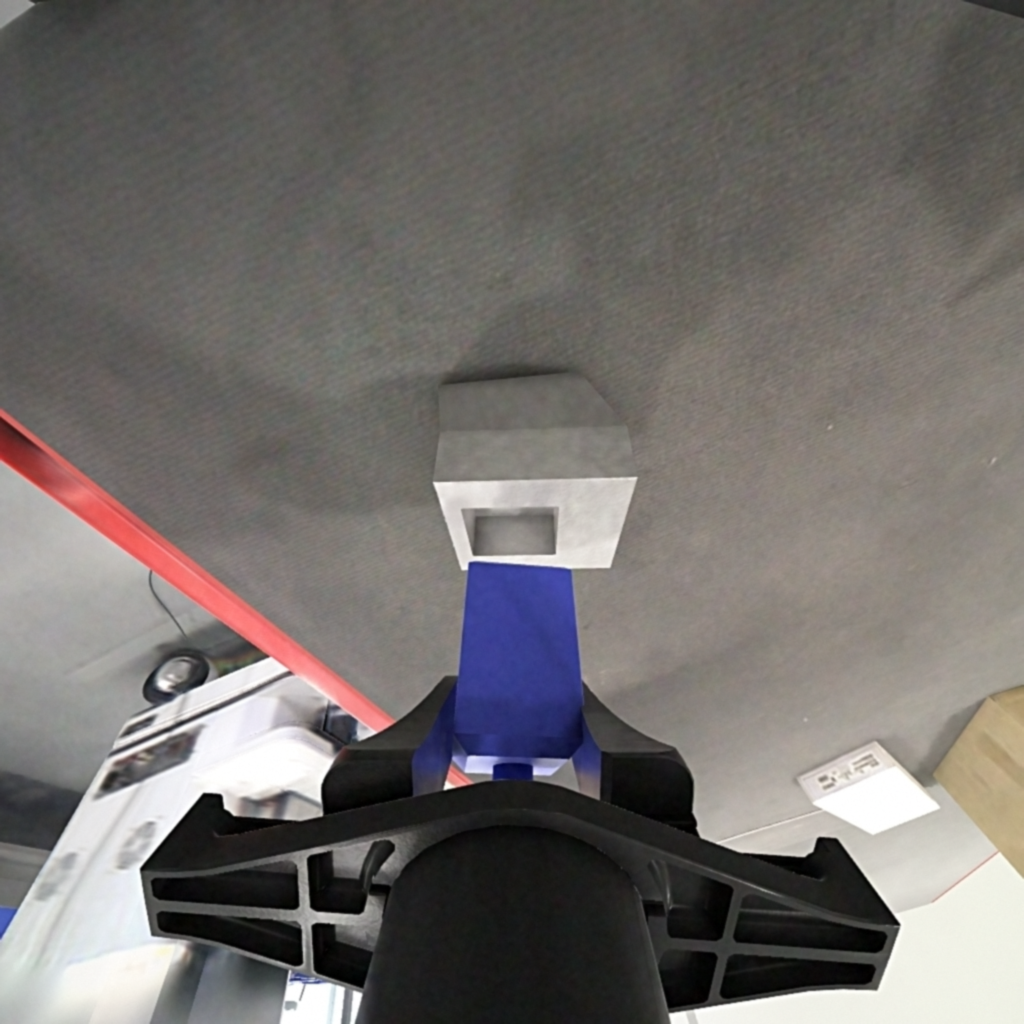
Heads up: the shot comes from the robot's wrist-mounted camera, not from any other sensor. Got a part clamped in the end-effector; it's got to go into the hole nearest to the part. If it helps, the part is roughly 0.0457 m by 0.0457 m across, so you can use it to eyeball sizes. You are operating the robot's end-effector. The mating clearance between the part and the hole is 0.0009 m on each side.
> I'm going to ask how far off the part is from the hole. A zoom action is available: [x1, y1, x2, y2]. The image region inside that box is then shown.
[300, 500, 740, 940]
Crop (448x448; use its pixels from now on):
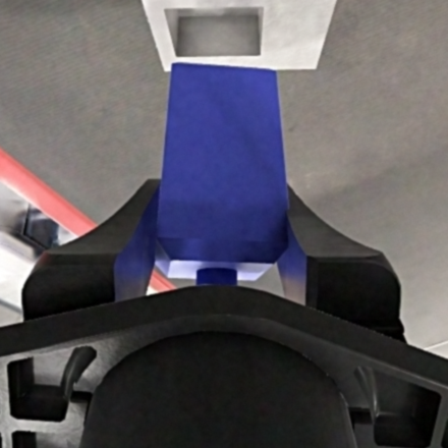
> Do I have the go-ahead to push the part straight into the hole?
No. Swing the part's back end 5° to the far side, pivoting on its leading end. Roll it 10° counterclockwise, as seen from its back end. Move the part 1.4 mm left and 1.5 mm to the far side. Then push it straight in.
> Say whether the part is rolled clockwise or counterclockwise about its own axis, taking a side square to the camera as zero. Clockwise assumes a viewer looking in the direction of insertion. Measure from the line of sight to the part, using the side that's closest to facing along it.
clockwise
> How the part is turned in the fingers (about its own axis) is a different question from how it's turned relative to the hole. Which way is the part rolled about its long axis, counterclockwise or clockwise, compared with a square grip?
clockwise
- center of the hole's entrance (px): (215, 34)
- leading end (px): (218, 89)
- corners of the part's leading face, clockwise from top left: (173, 59), (275, 67), (255, 113), (169, 107)
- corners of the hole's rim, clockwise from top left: (163, 8), (263, 6), (260, 55), (176, 57)
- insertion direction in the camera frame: [0.01, -0.82, 0.57]
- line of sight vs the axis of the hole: 58°
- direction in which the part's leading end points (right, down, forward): [0.01, -0.77, 0.64]
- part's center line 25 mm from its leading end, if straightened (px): (217, 141)
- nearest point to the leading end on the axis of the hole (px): (215, 90)
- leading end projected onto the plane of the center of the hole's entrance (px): (218, 32)
